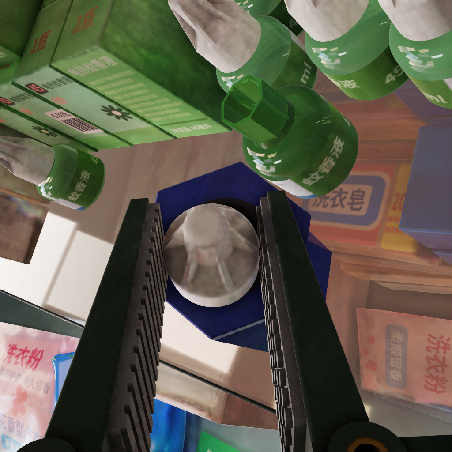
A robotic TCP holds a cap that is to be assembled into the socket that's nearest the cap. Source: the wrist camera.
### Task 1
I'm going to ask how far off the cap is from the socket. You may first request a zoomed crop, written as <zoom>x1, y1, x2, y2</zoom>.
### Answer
<zoom>100, 140, 350, 390</zoom>
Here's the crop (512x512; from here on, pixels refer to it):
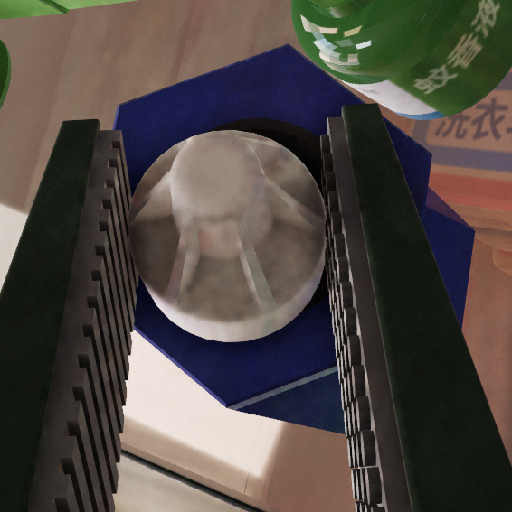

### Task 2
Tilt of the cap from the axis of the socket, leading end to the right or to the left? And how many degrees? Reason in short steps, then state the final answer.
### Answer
Leading end at (232, 249)
30 mm back along its center line: (220, 195)
If it were straight, that would be at (221, 207)
The difference has a component of 1.9 px to the left
At about 8.52 px/mm, that's 1.9 / 8.52 = 0.2 mm
Its tail end leans asin(0.2 / 30) = 0° that way
=> 0°

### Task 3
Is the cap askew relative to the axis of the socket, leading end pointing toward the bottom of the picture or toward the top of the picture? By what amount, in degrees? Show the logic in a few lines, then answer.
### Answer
Leading end at (232, 249)
30 mm back along its center line: (220, 195)
If it were straight, that would be at (221, 207)
The difference has a component of 12.2 px toward the top of the picture
At about 8.33 px/mm, that's 12.2 / 8.33 = 1.5 mm
Its tail end leans asin(1.5 / 30) = 3° that way, so its leading end points toward the bottom of the picture
=> down, 3°

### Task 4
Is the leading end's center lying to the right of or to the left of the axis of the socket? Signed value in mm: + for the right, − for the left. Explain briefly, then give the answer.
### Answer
Leading end at (232, 249), socket at (258, 217)
Gap along the axis ≈ 5.9 mm
Pushed straight in, it lands at (234, 255)
Its miss has a component of 24.2 px to the left
Scale that way ≈ 6.6 px/mm
Offset = 24.2 / 6.6 = 3.7 mm
=> -3.7

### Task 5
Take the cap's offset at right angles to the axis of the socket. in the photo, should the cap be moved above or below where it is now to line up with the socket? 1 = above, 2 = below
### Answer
1

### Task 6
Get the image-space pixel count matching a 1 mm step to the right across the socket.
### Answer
6.6

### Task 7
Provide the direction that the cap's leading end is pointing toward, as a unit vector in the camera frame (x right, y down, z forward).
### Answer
[0.02, 0.28, 0.96]
